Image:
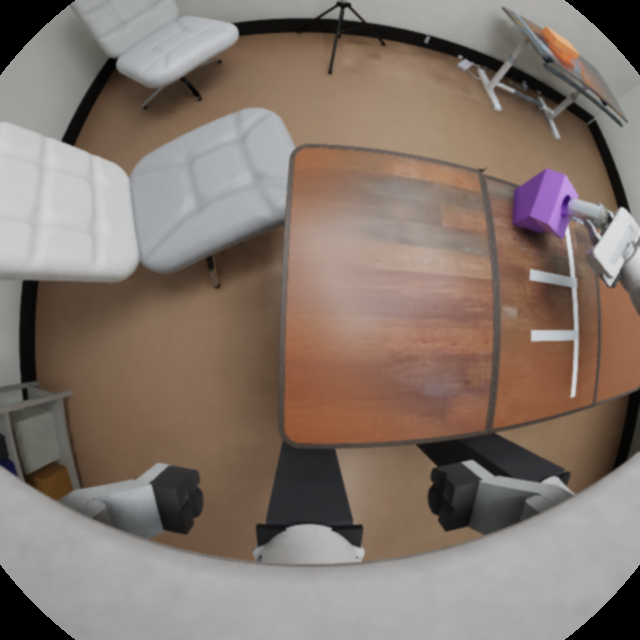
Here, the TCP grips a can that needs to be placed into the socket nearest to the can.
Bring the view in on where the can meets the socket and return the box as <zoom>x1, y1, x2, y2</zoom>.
<zoom>530, 160, 630, 260</zoom>
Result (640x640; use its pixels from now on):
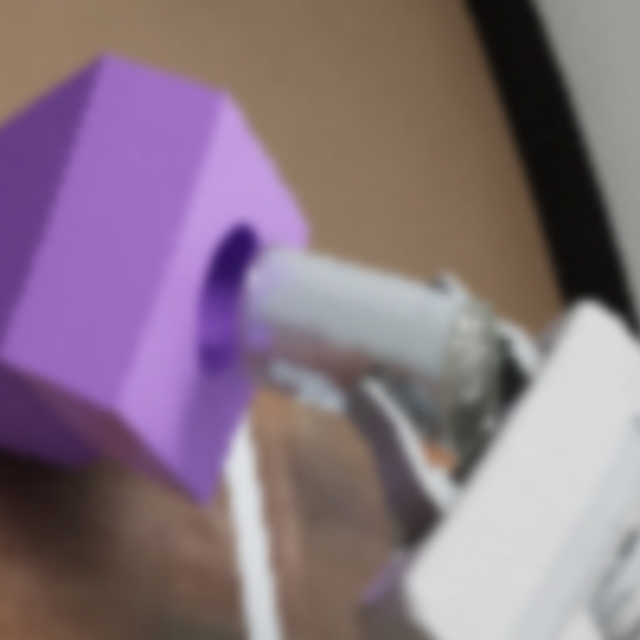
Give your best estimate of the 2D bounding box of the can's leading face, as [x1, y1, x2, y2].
[235, 241, 297, 388]
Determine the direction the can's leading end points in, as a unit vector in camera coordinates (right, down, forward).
[-0.24, -0.46, 0.86]
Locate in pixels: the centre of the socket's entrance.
[229, 300]
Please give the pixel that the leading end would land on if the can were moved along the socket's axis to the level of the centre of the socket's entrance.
[229, 298]
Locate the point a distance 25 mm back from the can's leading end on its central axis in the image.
[324, 332]
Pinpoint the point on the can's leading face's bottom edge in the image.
[255, 388]
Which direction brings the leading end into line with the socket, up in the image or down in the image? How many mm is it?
Can't tell exactly from this view: probably between 2 mm up and 9 mm down. I'd look again from closer, or from another side.
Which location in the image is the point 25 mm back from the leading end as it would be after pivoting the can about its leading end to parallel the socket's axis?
[324, 341]
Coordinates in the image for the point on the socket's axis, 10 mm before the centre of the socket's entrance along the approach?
[251, 310]
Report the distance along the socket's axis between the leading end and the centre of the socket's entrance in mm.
Unclear from this far: probably 5 to 79 mm. A closer look would settle it.
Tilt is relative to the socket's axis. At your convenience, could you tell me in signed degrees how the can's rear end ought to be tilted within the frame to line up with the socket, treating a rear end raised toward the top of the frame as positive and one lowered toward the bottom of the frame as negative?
-7.2°
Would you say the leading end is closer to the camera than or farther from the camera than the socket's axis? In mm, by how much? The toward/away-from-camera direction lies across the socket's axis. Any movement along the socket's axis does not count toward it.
Hard to tell from this view: somewhere between 17 mm closer and 10 mm farther. A closer look or another angle would help.
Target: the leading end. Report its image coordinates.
[267, 315]
